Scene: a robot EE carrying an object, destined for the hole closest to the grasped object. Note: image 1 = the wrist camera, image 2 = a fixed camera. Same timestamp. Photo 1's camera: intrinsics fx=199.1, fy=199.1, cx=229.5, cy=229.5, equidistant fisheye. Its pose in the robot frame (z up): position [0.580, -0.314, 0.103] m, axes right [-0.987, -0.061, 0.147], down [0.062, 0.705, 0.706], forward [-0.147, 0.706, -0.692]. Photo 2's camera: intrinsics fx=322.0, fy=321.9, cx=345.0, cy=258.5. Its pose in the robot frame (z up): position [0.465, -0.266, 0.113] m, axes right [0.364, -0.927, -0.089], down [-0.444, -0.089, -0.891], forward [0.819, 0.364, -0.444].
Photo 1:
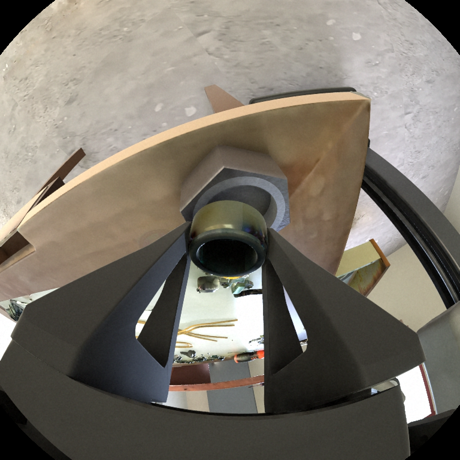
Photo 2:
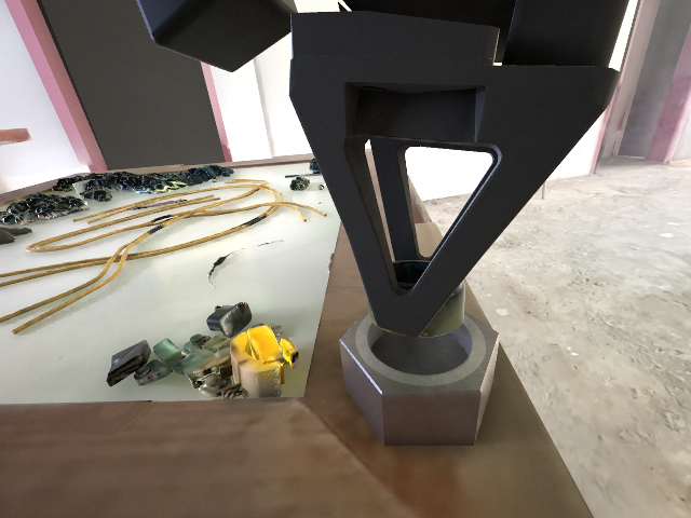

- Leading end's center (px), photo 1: (229, 228)
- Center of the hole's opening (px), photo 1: (240, 217)
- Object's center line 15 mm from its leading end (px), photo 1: (227, 253)
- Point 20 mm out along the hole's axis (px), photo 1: (249, 249)
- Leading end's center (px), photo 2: (414, 315)
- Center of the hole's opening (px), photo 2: (418, 335)
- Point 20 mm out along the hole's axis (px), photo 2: (418, 290)
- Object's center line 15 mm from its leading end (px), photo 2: (415, 278)
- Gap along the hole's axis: 4.3 mm
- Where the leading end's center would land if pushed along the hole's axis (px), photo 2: (414, 324)
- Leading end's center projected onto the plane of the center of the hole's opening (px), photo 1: (227, 222)
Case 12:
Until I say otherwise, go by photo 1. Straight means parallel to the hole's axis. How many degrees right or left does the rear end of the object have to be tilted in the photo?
11.2° right.
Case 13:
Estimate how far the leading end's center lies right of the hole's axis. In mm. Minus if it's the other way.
-6.5
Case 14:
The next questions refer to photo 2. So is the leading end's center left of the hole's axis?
Yes
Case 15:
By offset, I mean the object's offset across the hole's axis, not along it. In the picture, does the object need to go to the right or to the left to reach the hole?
It needs to go to the right.
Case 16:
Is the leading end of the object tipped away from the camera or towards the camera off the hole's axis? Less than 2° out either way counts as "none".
Towards
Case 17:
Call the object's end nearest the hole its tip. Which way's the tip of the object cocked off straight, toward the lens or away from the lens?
Toward
